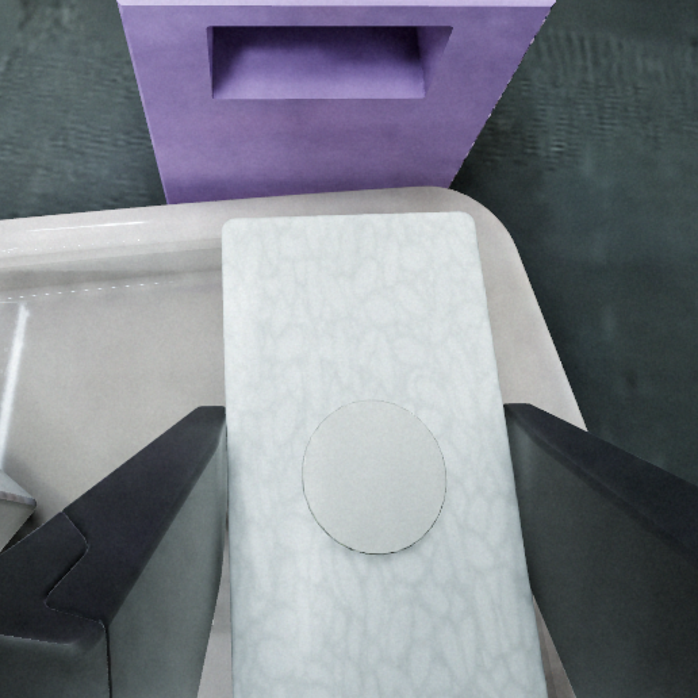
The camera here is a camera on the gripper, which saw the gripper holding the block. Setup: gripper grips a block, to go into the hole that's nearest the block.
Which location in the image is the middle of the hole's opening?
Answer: x=324, y=65
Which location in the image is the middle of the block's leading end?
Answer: x=340, y=237
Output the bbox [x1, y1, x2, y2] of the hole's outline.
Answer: [205, 26, 454, 99]
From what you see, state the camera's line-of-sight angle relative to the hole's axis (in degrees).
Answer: 57°
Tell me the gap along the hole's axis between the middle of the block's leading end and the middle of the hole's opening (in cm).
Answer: 2.74 cm
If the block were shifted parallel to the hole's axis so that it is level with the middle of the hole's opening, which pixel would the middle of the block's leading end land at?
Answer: x=330, y=85
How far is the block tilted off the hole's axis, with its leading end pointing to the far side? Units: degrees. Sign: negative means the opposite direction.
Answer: -1
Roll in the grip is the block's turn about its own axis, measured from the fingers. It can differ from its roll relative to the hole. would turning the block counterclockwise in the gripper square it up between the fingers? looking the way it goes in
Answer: yes
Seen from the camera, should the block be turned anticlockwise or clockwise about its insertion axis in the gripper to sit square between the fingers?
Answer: Anticlockwise
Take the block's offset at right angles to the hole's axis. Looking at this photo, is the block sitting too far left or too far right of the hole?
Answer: It's sitting too far right.
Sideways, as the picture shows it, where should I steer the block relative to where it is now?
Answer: Further left
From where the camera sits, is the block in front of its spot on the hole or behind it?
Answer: behind
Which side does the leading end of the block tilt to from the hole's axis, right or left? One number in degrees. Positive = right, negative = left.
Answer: -1
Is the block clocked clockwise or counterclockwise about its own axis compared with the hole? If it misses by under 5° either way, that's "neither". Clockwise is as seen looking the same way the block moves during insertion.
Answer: neither
